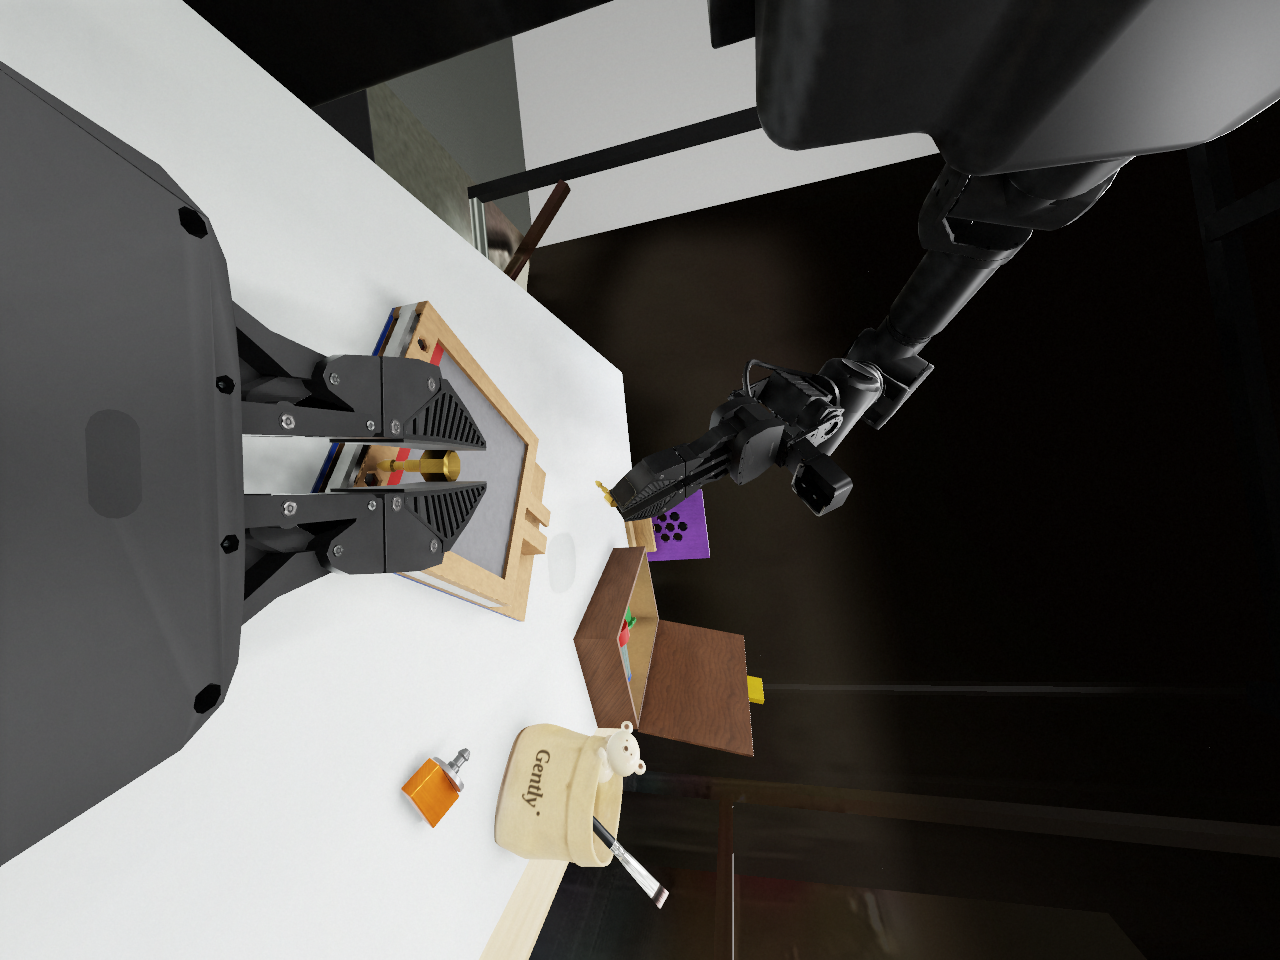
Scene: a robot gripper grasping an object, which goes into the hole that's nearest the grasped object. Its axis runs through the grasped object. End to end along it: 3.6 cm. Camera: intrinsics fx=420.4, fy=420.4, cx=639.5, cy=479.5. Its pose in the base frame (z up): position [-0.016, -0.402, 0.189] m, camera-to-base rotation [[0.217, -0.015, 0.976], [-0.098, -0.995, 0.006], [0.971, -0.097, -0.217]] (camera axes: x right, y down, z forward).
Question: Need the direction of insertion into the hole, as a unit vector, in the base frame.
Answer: [0.00, 0.00, -1.00]

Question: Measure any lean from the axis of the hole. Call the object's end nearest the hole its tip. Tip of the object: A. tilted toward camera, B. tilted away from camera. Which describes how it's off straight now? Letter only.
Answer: A

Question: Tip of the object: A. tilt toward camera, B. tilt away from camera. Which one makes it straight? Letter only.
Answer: B

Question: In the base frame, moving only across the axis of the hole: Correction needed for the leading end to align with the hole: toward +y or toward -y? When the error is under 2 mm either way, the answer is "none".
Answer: -y

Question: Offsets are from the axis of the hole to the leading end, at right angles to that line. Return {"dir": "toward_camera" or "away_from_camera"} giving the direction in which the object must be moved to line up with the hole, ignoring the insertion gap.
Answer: {"dir": "toward_camera"}

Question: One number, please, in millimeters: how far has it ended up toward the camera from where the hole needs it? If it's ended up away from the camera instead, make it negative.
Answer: -3 mm

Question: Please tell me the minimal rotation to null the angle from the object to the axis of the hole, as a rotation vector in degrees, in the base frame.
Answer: [-6, -11, 0]

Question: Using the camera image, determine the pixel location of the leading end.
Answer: (377, 465)

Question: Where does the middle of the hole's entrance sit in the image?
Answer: (373, 480)

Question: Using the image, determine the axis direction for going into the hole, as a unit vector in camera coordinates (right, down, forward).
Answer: [-0.97, 0.10, 0.22]

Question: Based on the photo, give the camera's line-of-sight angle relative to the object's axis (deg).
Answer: 56.2

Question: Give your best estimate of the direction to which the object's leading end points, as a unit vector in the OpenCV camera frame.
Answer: [-1.00, 0.00, 0.03]

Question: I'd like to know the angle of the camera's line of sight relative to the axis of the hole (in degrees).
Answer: 45.3

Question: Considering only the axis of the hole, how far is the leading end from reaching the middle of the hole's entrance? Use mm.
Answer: 1 mm

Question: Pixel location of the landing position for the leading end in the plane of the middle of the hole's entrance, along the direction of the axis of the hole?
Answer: (375, 465)
